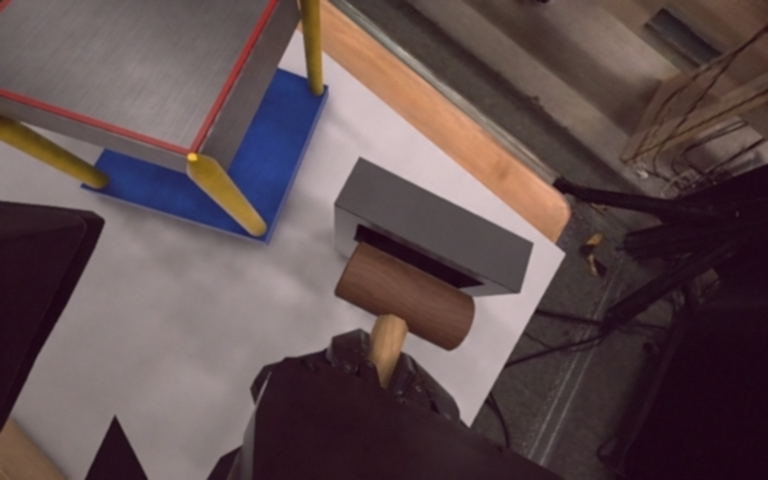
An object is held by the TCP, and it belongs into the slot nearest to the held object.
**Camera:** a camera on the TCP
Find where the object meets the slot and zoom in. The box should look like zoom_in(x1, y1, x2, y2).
zoom_in(320, 150, 550, 380)
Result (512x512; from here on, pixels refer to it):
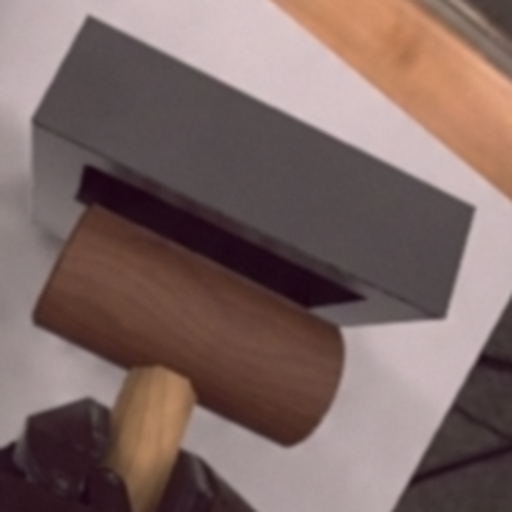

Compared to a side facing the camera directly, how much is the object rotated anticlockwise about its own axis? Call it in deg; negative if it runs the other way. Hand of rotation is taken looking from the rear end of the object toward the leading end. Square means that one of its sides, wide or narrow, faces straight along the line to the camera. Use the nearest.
-10.1

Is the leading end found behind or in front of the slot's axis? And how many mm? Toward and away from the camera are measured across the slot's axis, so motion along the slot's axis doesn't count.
Hard to tell from this view: probably between 2 mm behind and 12 mm behind. I'd look again from closer, or from another side.

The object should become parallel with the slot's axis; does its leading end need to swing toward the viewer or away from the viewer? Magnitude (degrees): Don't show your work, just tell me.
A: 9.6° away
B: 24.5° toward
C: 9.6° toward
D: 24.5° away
C

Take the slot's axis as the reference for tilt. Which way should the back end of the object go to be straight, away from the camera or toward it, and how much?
Away from the camera, 9.6 degrees.

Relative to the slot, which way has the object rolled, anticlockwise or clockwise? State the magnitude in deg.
anticlockwise, 1.9°
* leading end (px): [209, 266]
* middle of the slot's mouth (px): [207, 245]
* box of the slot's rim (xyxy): [73, 161, 371, 310]
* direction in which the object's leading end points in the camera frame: [0.39, -0.81, 0.44]
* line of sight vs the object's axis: 66.7°
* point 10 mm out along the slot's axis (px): [194, 277]
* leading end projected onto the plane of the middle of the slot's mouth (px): [215, 252]
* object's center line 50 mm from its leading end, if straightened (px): [138, 440]
